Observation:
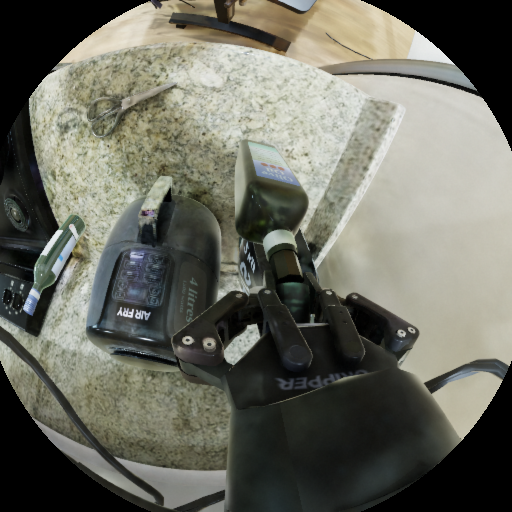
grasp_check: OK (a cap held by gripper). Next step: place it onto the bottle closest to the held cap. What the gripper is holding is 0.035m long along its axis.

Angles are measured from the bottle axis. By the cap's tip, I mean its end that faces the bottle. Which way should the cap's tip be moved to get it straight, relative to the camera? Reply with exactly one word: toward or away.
away

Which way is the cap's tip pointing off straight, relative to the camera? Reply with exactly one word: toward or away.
toward

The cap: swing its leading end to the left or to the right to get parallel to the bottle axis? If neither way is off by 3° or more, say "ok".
left

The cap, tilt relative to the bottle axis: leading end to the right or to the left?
right

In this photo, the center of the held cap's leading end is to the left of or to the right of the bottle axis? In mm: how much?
0.4 mm left

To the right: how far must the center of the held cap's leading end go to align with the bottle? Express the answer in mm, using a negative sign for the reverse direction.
0.4

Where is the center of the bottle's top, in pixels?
(289, 283)

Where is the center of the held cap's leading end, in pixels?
(290, 288)

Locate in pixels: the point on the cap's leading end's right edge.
(309, 287)

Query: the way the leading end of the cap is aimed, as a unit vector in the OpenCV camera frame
[0.04, -0.90, 0.44]

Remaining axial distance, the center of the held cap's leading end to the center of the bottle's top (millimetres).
4.8 mm

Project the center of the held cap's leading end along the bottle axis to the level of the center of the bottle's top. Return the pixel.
(289, 283)
